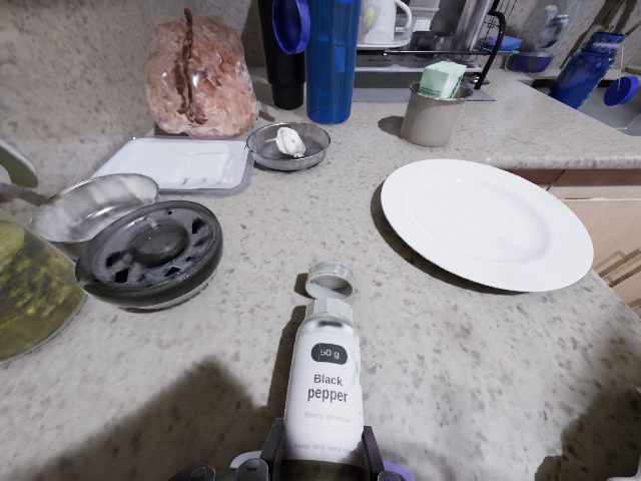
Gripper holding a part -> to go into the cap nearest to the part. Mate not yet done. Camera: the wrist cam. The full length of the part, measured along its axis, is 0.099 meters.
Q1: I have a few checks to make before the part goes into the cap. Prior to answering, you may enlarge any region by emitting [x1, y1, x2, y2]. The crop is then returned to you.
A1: [150, 171, 460, 481]
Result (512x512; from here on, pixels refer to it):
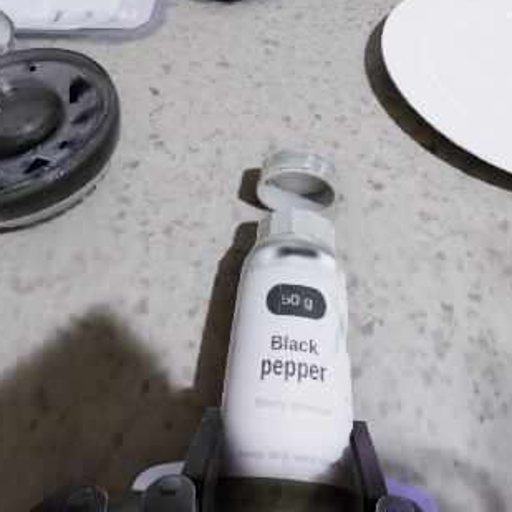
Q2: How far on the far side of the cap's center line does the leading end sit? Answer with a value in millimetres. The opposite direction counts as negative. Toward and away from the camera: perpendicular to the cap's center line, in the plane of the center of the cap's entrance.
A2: 0
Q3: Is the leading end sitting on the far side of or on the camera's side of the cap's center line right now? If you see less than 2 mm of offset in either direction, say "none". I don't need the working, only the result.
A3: none
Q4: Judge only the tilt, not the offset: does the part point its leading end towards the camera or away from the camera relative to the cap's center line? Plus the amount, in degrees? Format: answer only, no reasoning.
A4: 4° away
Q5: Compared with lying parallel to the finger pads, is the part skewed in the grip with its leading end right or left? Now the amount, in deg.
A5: 0°
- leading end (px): x=295, y=231
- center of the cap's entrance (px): x=297, y=194
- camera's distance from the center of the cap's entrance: 20.5 cm
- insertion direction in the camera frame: [0.08, -0.70, 0.71]
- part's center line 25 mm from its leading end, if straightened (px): x=292, y=284
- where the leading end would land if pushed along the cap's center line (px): x=297, y=194
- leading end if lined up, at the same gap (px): x=294, y=231
